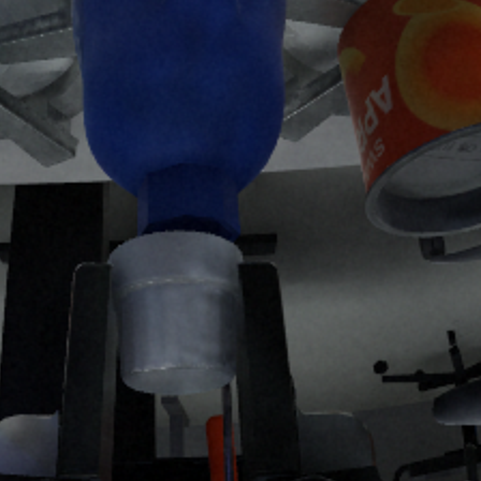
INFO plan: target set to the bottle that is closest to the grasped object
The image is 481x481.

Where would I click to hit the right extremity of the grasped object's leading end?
[242, 257]

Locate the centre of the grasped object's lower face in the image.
[175, 260]

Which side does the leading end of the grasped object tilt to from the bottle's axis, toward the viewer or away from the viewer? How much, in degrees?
3.0° away

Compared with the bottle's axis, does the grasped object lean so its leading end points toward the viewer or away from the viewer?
away

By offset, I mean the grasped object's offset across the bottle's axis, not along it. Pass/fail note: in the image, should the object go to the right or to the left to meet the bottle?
To the right

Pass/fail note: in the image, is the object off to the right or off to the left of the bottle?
Off to the left

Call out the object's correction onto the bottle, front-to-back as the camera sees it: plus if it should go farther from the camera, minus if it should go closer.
+3 mm

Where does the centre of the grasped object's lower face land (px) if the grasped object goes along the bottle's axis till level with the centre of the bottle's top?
[174, 233]

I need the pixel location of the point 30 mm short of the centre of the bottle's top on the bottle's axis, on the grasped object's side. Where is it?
[194, 391]

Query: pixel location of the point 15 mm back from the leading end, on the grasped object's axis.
[177, 336]

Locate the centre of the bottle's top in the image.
[189, 238]

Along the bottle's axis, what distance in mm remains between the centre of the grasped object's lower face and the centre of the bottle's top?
6 mm
